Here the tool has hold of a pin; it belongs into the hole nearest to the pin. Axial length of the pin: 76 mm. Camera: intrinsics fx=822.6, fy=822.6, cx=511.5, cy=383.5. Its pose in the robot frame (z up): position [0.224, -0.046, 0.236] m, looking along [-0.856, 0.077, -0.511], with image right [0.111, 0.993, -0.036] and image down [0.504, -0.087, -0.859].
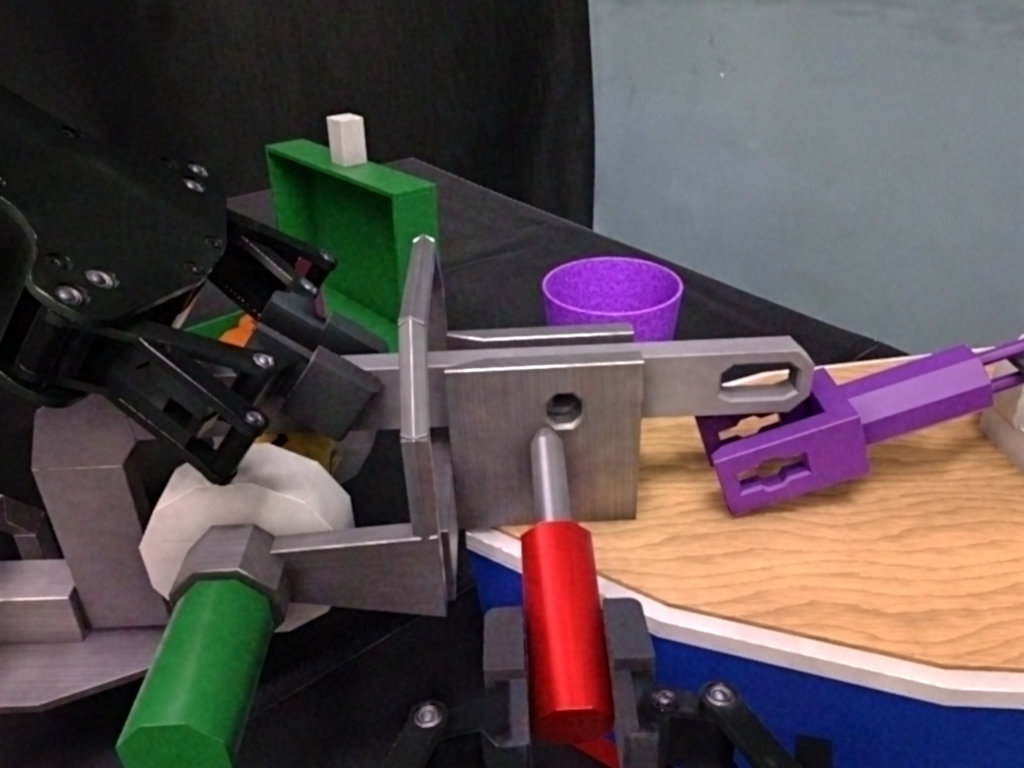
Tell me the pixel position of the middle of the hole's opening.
(564, 410)
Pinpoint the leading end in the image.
(545, 432)
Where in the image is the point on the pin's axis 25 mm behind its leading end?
(552, 511)
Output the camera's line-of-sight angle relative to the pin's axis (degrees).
48
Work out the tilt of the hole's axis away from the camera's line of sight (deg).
33
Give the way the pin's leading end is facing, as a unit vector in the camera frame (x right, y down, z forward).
[-0.04, -0.70, 0.71]
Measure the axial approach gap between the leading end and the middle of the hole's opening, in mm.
2.3
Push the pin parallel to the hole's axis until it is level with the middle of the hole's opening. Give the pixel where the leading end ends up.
(544, 427)
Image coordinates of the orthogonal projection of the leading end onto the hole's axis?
(565, 415)
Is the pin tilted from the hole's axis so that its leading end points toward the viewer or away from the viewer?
Toward
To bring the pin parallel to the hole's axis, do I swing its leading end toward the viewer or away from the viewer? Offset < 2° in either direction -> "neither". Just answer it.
Away
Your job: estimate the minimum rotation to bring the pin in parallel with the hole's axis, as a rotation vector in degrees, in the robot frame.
[-1, -14, 0]
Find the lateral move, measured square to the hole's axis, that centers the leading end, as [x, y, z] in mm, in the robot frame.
[0.5, 5.2, 4.9]
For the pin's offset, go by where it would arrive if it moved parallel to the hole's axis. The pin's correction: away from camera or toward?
Toward the camera.
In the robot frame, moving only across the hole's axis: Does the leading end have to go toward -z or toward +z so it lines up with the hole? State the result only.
+z
